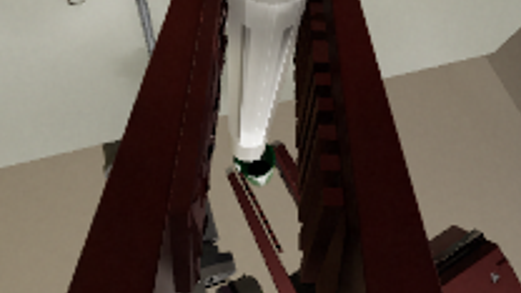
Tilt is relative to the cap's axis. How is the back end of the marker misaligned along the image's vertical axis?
Tilted up

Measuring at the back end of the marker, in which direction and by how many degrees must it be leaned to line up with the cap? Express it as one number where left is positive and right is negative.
+4.5°

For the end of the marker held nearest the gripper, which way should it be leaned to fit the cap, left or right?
left

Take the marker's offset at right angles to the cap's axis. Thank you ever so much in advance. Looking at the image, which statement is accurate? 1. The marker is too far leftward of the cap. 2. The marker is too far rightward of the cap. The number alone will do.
1

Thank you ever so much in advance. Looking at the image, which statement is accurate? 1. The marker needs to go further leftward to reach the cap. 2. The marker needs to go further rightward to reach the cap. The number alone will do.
2
